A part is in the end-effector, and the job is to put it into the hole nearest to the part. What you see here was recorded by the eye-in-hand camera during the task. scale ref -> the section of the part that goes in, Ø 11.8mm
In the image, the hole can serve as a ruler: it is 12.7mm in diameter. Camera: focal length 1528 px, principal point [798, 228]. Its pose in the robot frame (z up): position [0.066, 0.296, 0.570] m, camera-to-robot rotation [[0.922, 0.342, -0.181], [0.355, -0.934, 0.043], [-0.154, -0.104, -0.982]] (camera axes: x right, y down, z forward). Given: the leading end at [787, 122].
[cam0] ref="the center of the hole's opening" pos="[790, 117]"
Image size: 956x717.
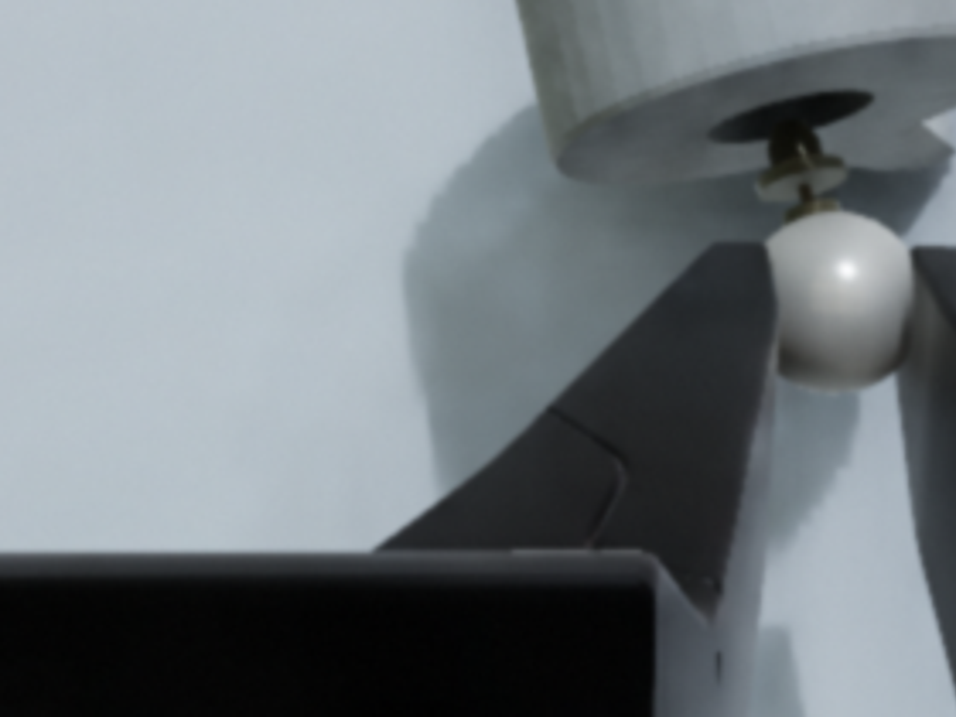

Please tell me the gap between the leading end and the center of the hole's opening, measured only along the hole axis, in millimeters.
0.3 mm
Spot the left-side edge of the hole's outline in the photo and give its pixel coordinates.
[706, 138]
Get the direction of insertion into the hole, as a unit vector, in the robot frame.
[-0.57, 0.82, 0.00]
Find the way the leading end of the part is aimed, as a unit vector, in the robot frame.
[-0.59, 0.80, -0.11]
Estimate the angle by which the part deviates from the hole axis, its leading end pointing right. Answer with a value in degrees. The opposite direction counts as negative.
-1
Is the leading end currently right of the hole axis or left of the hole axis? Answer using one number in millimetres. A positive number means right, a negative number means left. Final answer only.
-0.3
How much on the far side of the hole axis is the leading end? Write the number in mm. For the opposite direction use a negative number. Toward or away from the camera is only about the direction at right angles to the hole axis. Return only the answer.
-0.5
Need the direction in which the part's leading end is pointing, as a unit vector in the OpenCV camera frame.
[-0.24, -0.94, 0.25]
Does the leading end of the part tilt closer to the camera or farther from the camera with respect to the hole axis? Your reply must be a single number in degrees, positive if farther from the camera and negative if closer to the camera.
7
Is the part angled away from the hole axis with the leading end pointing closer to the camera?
No
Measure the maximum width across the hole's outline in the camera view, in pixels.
171 px
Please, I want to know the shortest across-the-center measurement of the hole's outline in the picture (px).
36 px
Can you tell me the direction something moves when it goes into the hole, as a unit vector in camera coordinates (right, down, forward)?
[-0.23, -0.96, 0.14]
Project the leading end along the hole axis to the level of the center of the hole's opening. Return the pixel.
[786, 117]
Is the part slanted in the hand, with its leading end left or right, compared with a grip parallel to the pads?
Left
